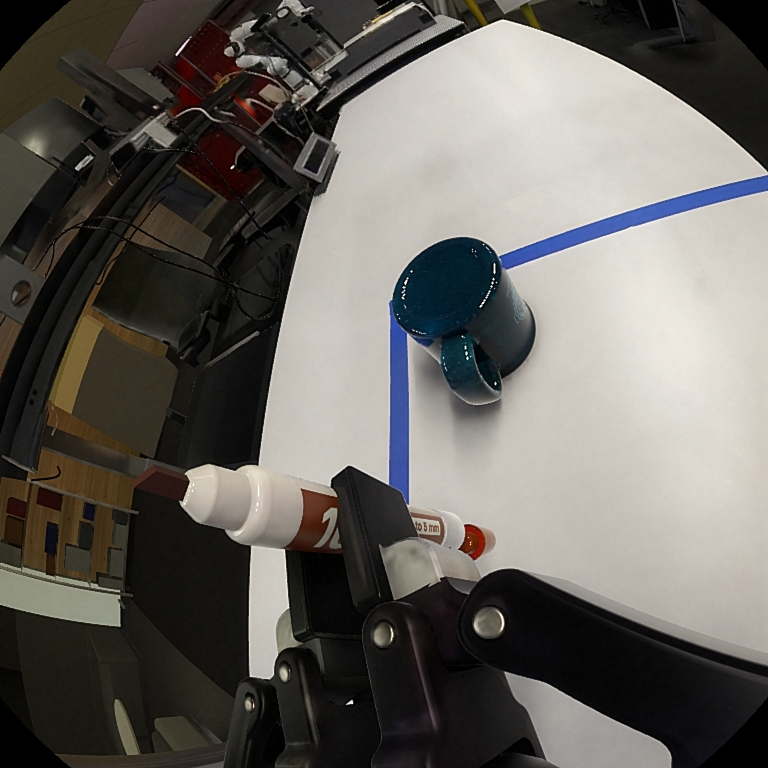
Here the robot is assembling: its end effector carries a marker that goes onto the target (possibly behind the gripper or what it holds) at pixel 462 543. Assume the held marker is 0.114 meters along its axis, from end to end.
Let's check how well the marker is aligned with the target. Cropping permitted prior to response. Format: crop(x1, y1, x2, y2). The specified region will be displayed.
crop(400, 470, 510, 580)
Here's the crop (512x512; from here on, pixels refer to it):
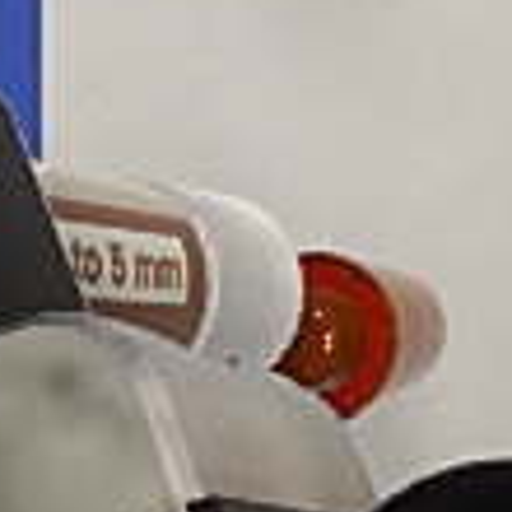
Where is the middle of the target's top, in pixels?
(290, 342)
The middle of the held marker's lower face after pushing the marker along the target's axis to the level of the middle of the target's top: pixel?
(313, 292)
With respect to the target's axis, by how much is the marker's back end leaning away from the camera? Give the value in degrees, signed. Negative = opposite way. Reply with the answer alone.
0
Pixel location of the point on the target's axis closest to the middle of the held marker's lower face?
(183, 352)
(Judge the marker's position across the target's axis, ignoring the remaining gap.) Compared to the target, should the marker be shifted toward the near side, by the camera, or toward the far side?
Toward the far side, 2.7 mm.
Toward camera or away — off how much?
2.7 mm toward the camera.
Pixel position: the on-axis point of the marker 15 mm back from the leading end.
(124, 288)
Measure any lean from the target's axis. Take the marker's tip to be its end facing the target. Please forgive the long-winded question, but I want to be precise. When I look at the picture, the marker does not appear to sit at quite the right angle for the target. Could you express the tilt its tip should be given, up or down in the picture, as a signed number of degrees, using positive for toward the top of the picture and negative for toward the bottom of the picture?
+2°
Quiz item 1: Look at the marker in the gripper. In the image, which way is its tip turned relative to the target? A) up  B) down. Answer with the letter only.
B
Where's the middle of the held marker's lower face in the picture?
(209, 295)
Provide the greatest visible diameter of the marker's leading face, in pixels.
202 px
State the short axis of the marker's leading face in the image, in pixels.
182 px
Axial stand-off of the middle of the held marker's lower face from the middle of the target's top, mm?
23.2 mm
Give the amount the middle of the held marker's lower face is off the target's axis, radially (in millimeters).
5.7 mm
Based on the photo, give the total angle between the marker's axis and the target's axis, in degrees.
2°
